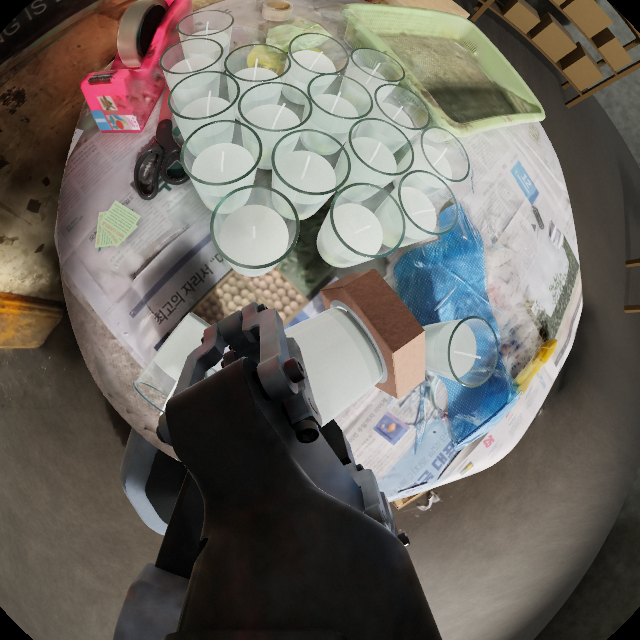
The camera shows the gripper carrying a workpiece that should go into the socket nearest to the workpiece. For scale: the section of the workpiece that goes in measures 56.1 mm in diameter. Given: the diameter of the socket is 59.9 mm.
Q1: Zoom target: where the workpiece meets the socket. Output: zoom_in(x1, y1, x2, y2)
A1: zoom_in(290, 220, 490, 420)
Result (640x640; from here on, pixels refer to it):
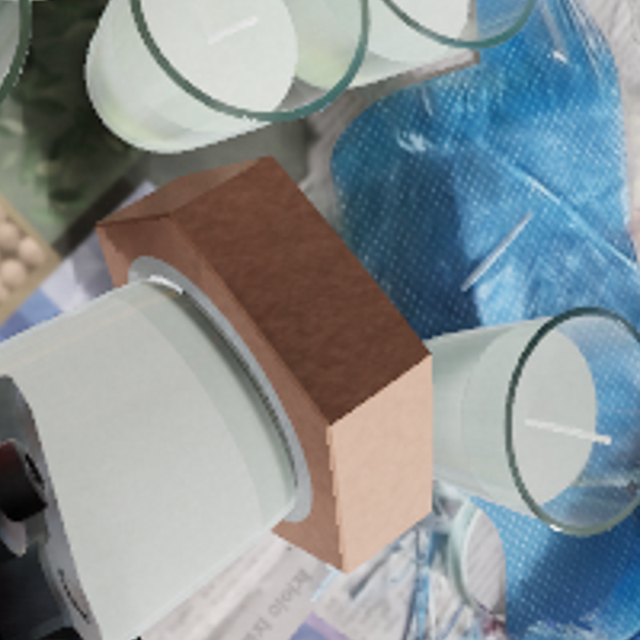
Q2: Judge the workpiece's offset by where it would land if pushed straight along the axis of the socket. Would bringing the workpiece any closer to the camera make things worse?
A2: Yes
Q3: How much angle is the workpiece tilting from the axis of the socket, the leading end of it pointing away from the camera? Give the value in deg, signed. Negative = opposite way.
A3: -1
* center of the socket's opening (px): [214, 392]
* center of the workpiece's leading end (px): [216, 394]
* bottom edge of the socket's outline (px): [284, 503]
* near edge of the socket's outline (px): [251, 368]
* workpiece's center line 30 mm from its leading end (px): [85, 477]
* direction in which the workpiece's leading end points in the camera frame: [0.84, -0.50, 0.21]
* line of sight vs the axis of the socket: 73°
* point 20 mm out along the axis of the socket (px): [141, 438]
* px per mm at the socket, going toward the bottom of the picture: 4.4
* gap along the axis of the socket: 9.3 mm
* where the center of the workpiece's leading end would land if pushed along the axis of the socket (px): [255, 370]
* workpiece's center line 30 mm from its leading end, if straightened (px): [85, 477]
